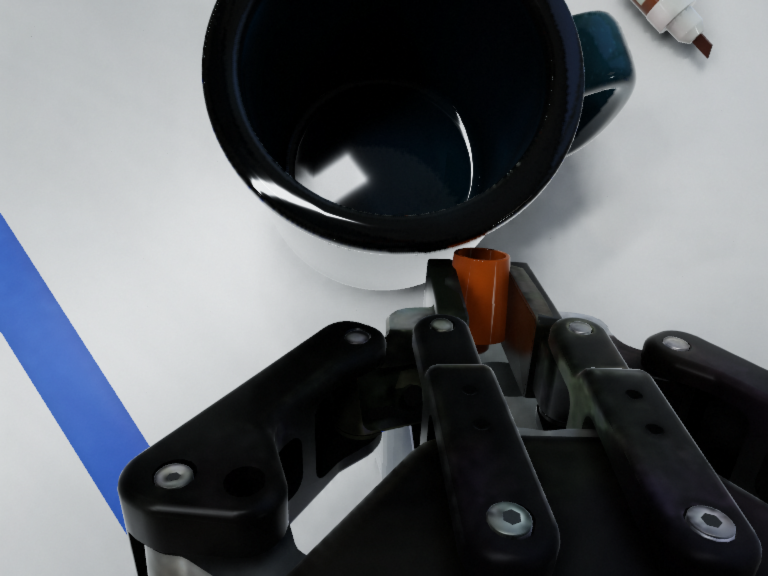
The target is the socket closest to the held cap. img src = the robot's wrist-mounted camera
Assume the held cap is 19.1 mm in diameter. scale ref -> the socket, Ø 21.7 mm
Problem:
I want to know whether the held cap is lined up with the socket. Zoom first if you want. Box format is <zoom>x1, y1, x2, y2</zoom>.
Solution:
<zoom>320, 240, 540, 460</zoom>
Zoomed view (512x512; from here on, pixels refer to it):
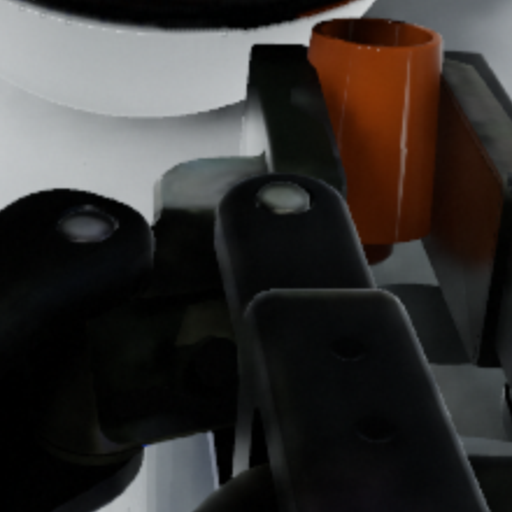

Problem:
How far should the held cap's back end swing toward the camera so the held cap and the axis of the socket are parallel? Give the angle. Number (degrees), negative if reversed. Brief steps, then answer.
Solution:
If it were straight, the held cap would be seen about 66° from end-on
It's seen about 68° from end-on
Its back end leans 68 - 66 = 2° away from the camera, so its leading end points toward the camera
Answer: 2

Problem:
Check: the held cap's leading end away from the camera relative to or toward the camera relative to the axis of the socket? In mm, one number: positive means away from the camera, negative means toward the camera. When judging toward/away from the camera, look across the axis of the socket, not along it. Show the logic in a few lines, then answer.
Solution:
Leading end at (354, 255), socket at (427, 321)
Gap along the axis ≈ 6.6 mm
Pushed straight in, it lands at (351, 304)
Its miss has a component of 8.7 px away from the camera
Scale that way ≈ 3.55 px/mm
Offset = 8.7 / 3.55 = 2.5 mm
Answer: 2.5
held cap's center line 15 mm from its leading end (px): (366, 140)
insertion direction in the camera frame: [-0.02, 0.95, 0.31]
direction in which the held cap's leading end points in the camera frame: [-0.05, 0.95, 0.30]
